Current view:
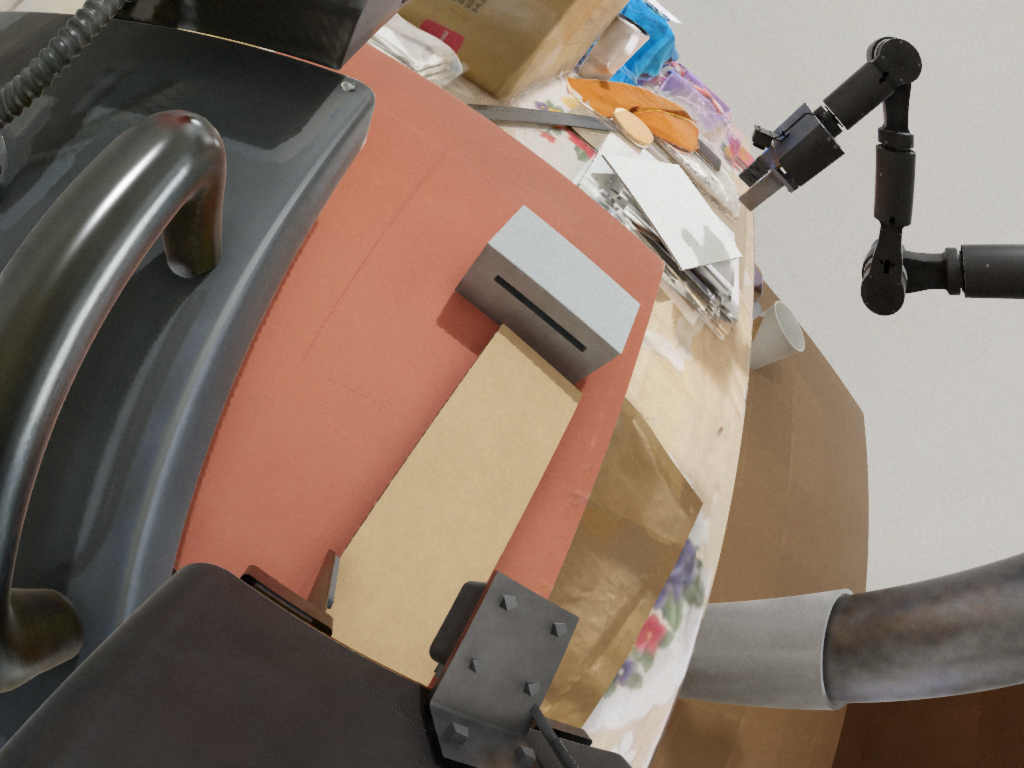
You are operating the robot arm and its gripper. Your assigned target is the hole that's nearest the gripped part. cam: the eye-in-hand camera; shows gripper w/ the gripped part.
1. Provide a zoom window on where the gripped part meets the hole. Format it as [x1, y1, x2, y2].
[140, 130, 710, 700]
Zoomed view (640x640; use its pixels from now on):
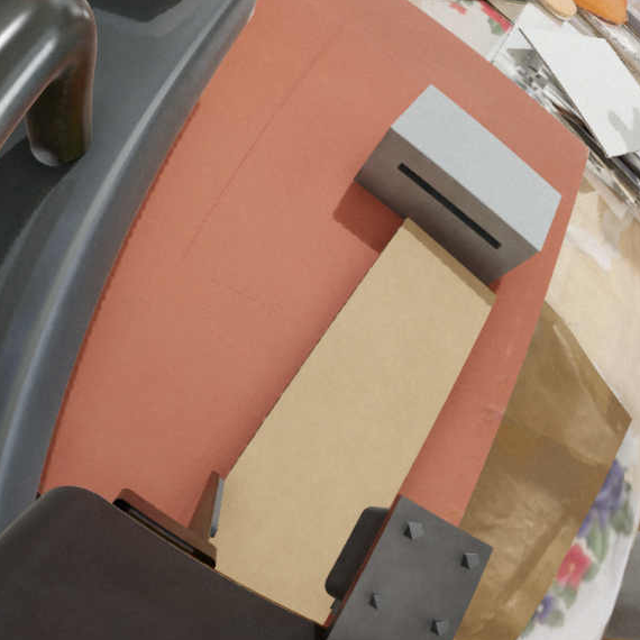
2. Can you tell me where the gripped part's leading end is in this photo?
[452, 258]
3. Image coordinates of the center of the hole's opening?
[450, 206]
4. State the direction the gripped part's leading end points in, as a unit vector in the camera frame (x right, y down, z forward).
[0.44, -0.70, 0.56]
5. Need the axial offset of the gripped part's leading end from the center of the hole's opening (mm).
10.9 mm
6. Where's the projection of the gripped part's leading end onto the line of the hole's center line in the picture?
[441, 220]
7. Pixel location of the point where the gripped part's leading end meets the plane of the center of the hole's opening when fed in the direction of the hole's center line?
[460, 244]
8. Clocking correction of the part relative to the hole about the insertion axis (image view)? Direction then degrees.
CCW 3 deg
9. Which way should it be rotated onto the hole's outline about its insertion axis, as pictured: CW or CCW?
CCW
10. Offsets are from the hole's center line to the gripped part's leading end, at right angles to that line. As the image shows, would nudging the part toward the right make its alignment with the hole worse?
Yes
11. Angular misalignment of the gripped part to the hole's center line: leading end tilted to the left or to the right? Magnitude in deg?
right, 1 degree
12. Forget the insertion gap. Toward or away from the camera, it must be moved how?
Toward the camera
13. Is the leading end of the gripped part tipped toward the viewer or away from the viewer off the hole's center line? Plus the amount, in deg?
toward, 1 degree
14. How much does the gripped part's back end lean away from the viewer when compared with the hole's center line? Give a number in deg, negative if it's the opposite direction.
1
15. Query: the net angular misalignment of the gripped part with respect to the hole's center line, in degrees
2 degrees
